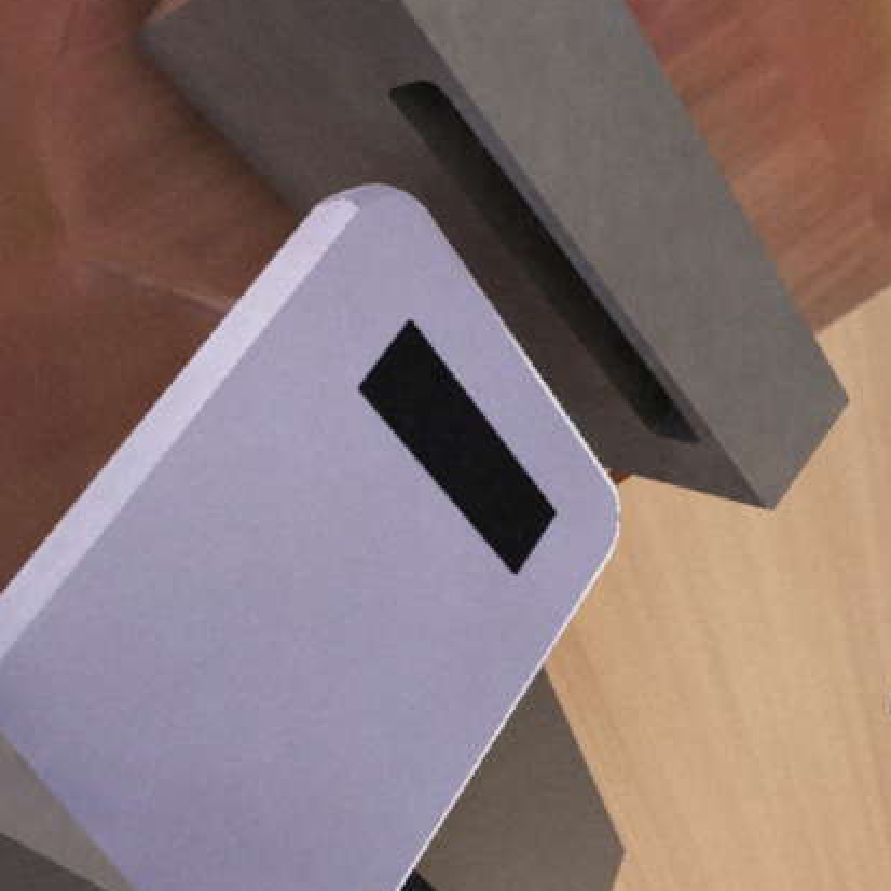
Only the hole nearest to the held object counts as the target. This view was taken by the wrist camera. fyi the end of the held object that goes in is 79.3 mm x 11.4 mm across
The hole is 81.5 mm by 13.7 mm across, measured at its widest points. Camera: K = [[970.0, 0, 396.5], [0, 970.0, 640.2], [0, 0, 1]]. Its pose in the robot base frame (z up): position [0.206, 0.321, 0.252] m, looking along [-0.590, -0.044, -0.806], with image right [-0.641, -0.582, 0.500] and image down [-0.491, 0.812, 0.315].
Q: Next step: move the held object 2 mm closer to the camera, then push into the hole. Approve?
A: No. Swing the held object's rear end 11° farther from the camera, pivoting on its leading end. Then make that move, and guide it straight in.
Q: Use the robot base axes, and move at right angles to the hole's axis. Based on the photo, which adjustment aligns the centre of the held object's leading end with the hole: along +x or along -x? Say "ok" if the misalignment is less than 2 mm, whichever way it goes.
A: ok
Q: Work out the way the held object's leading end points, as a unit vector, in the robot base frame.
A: [-0.09, -0.98, -0.17]
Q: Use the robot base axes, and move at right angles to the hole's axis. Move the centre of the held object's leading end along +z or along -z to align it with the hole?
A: +z
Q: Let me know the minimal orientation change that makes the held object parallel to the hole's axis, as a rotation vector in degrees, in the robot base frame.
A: [-10, 0, 5]
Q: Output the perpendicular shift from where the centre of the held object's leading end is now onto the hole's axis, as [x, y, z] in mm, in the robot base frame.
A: [0.6, 0.0, 1.7]
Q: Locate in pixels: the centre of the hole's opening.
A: [564, 289]
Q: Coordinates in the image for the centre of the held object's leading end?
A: [511, 359]
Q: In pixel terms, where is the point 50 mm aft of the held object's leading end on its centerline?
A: [341, 598]
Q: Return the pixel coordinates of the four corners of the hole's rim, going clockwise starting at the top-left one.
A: [384, 90], [434, 76], [706, 446], [653, 435]
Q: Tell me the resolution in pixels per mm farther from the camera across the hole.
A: 2.7
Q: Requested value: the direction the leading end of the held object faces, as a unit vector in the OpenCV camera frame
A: [0.55, -0.80, 0.23]
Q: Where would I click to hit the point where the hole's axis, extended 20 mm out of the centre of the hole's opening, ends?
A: [494, 386]
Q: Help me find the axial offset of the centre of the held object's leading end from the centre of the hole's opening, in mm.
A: 14 mm
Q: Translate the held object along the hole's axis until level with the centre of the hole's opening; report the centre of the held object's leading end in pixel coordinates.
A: [559, 291]
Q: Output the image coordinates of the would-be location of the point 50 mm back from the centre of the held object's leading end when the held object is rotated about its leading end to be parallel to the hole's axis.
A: [334, 603]
